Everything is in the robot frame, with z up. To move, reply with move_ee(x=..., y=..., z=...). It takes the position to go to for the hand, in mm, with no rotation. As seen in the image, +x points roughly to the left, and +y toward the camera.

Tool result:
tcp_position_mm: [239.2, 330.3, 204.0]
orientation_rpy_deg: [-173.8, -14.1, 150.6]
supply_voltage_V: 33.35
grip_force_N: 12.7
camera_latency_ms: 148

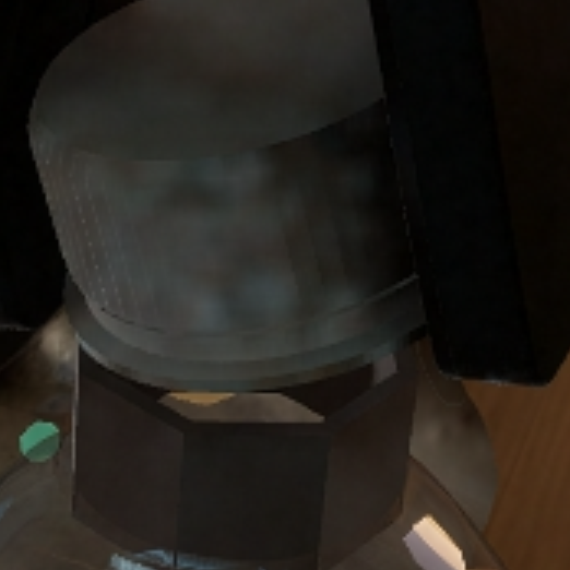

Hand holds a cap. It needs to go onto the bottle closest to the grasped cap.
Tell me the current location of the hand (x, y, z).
[239.2, 330.3, 204.0]

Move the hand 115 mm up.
move_ee(x=239.2, y=330.3, z=319.0)
